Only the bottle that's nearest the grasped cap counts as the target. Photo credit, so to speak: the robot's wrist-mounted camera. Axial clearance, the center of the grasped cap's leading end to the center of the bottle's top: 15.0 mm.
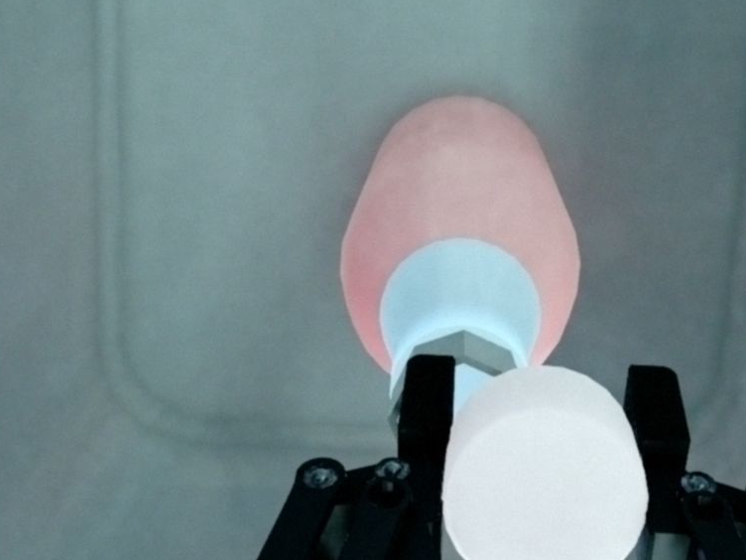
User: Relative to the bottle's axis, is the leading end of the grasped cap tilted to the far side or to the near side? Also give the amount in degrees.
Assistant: far side, 1.3 degrees
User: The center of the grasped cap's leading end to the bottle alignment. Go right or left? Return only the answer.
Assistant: left
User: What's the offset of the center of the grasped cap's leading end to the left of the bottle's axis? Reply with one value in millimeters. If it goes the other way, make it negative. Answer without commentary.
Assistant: -12.9
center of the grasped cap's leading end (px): [540, 455]
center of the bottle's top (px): [459, 423]
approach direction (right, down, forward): [-0.03, -0.21, 0.98]
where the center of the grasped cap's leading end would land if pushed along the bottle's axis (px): [534, 415]
